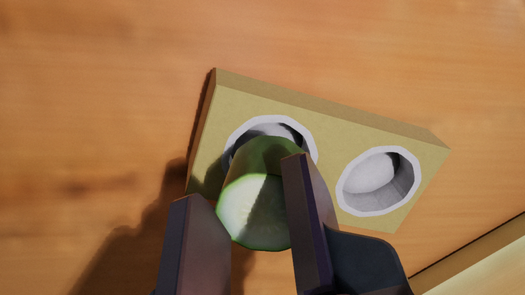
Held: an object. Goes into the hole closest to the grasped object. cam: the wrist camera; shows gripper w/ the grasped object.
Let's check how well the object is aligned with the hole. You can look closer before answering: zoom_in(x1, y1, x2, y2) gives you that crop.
zoom_in(170, 50, 360, 240)
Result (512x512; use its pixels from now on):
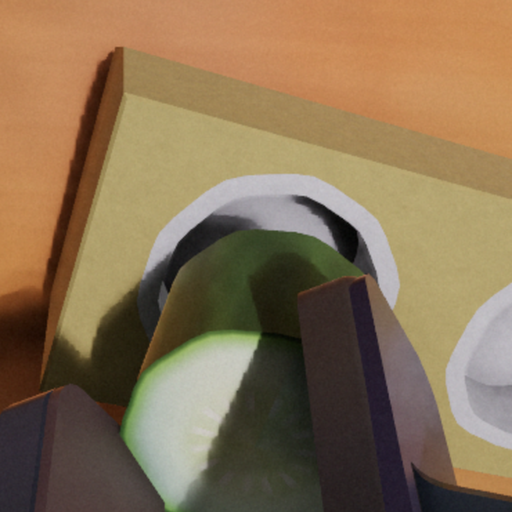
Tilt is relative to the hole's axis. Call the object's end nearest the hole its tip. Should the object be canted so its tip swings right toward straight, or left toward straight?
Left
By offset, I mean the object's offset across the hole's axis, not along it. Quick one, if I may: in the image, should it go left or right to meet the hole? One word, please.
right
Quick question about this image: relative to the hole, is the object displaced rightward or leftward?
It's displaced leftward.
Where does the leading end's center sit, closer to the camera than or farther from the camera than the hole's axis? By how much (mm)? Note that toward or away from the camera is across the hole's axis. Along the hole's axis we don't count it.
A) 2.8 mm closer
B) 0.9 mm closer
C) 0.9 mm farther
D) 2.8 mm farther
A
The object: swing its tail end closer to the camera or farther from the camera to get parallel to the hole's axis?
farther
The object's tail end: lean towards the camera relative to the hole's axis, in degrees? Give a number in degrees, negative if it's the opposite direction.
4
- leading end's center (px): (273, 332)
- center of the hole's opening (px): (269, 293)
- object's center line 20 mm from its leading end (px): (256, 430)
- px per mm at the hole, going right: 6.8
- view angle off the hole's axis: 34°
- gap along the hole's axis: 13.6 mm
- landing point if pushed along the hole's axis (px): (260, 279)
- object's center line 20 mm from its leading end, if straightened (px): (298, 433)
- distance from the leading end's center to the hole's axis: 2.9 mm
